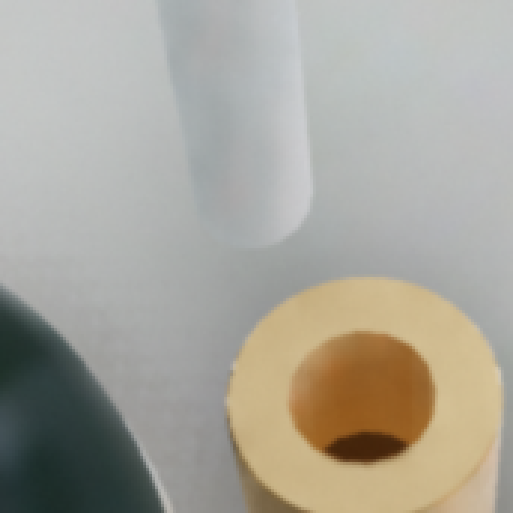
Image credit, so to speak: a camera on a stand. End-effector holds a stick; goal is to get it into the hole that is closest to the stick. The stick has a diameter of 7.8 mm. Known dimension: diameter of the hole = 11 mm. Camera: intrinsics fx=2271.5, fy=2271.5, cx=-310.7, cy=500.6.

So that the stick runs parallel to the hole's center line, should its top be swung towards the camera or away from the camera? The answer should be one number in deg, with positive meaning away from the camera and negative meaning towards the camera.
-1
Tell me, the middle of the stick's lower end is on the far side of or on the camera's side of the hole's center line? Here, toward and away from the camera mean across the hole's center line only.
far side
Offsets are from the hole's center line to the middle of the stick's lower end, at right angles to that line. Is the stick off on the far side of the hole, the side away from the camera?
Yes
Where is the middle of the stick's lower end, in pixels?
(253, 201)
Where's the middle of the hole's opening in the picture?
(361, 397)
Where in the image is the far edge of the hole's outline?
(353, 331)
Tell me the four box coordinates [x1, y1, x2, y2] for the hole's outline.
[289, 332, 435, 463]
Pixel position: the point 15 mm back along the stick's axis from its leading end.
(238, 94)
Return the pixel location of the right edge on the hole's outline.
(436, 388)
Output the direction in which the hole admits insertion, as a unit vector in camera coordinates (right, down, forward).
[0.29, 0.33, 0.90]
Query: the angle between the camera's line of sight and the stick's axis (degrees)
27
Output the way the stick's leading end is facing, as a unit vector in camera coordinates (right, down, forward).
[0.29, 0.34, 0.90]
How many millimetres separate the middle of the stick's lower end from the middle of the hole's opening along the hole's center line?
24.7 mm
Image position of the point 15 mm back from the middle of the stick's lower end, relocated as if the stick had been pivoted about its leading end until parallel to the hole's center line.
(237, 96)
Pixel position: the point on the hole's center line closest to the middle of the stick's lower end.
(352, 263)
